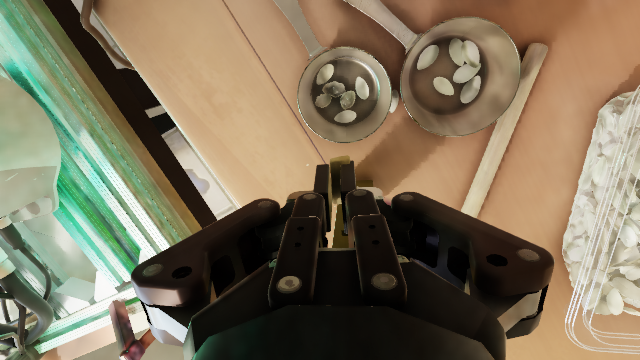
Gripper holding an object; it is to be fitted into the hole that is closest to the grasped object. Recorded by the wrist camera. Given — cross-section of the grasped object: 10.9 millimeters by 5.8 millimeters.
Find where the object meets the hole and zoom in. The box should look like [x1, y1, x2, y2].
[260, 110, 390, 240]
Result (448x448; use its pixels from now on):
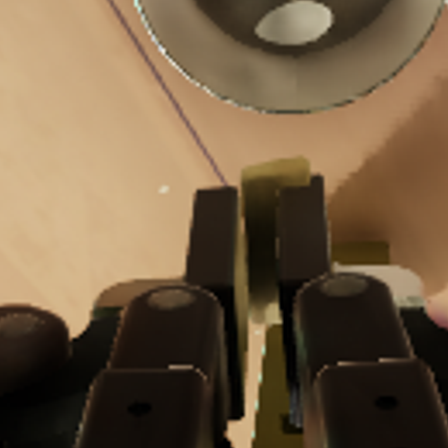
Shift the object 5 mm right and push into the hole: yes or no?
No. Tilt the object's back end 5° to the far side, pivoting on its leading end. Then make that move, and slide it straight in.
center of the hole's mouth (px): (316, 424)
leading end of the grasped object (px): (279, 322)
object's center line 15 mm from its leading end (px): (276, 236)
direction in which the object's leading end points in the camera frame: [0.06, 0.91, 0.41]
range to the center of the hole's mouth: 20.7 cm
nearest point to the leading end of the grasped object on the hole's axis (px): (309, 320)
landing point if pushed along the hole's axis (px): (287, 426)
